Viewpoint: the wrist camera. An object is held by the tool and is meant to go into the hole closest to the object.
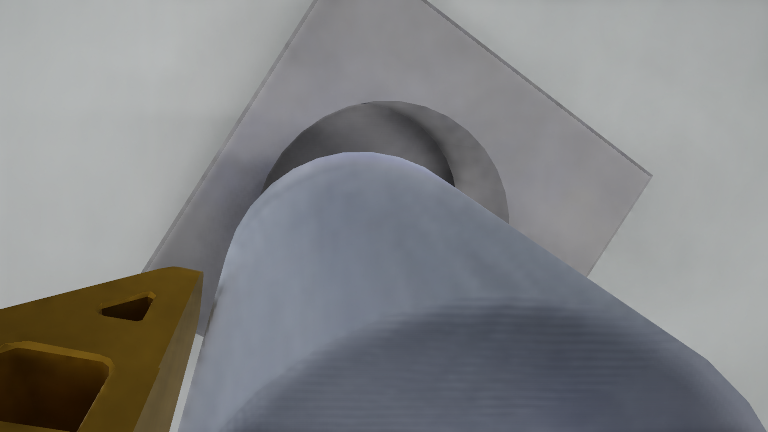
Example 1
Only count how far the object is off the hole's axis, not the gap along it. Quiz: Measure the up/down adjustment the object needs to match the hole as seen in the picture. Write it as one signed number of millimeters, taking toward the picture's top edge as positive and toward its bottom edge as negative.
+9.0 mm

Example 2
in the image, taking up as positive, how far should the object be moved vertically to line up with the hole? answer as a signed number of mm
+9.0 mm

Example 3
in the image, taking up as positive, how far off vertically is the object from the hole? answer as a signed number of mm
-9.0 mm

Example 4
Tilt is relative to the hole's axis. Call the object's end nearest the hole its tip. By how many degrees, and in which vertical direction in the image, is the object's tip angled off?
3° down

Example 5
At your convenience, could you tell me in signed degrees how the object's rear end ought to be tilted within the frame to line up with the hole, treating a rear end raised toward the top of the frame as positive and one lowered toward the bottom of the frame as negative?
-3°

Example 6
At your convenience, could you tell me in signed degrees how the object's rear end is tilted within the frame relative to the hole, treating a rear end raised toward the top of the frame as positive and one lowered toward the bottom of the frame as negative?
+3°

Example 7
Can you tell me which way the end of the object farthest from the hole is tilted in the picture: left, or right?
Left

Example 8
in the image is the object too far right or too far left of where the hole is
too far left

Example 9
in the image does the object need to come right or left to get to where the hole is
right
